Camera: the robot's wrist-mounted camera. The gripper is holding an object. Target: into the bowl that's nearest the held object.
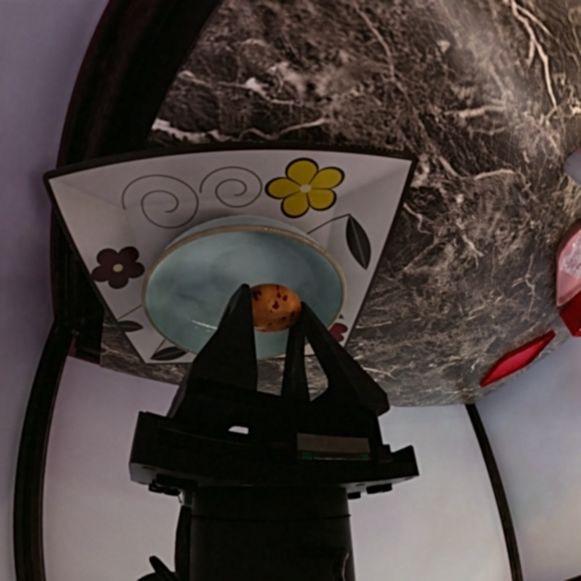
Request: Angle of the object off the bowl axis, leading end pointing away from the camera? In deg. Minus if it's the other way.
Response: +5
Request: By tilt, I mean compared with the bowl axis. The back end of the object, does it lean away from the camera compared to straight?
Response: No
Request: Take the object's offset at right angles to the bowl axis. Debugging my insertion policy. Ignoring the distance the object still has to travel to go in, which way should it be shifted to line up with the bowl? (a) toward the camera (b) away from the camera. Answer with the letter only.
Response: b
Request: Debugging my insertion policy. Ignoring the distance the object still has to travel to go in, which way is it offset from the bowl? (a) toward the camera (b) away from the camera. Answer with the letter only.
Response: a
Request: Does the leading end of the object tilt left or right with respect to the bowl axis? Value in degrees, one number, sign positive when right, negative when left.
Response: +6
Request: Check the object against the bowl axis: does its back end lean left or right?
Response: left
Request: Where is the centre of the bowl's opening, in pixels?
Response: (244, 313)
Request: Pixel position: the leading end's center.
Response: (269, 305)
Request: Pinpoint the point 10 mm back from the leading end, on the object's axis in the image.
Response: (269, 318)
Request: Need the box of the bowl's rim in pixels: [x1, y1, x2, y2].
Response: [145, 232, 342, 360]
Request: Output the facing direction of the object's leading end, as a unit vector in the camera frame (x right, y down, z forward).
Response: [-0.04, -0.68, 0.73]
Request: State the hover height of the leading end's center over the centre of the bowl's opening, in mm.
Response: 2 mm
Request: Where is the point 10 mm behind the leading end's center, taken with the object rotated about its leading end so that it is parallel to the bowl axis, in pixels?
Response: (270, 319)
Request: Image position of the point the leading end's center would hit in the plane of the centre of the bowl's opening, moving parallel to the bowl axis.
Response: (268, 302)
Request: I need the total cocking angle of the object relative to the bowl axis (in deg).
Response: 8 degrees
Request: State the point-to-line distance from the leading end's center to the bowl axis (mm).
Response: 17 mm
